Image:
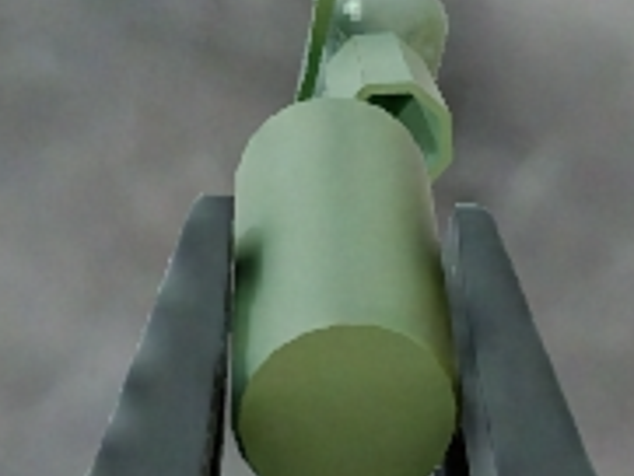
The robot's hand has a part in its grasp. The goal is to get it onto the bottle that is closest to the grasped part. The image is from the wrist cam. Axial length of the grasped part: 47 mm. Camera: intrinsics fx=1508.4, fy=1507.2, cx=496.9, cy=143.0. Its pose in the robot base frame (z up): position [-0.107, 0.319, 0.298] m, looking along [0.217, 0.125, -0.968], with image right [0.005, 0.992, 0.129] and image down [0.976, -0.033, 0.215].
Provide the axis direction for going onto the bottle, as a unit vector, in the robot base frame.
[0.00, 0.00, -1.00]

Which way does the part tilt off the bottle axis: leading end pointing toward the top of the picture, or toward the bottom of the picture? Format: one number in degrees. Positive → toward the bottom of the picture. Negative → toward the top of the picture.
-9

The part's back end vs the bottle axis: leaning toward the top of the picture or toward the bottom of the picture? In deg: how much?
9° down

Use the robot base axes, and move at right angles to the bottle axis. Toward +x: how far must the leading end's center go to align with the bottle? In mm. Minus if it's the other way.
+1.4

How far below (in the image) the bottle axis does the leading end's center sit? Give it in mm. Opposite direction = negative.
-1.3

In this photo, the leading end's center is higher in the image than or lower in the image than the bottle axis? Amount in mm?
1.3 mm higher

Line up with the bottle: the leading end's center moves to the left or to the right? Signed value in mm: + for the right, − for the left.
+8.1

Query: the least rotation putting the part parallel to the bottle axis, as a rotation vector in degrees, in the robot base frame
[0, -9, 0]
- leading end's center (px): [332, 185]
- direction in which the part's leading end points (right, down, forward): [-0.13, -0.37, 0.92]
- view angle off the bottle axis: 13°
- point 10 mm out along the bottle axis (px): [397, 159]

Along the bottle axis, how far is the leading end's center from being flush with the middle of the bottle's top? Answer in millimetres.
Can't tell exactly from nearly end-on: probably 15 to 36 mm. A side view would help.
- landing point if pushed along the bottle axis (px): [327, 132]
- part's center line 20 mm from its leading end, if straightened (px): [337, 235]
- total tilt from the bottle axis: 9°
